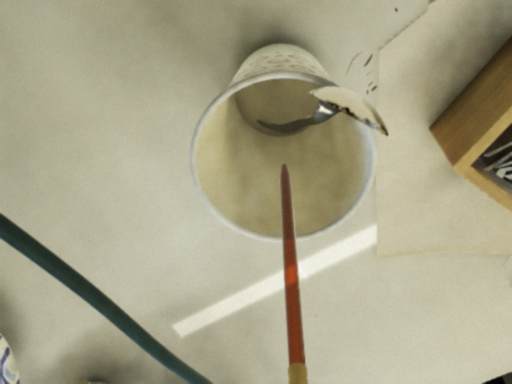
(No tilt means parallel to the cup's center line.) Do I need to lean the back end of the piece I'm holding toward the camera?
Yes.
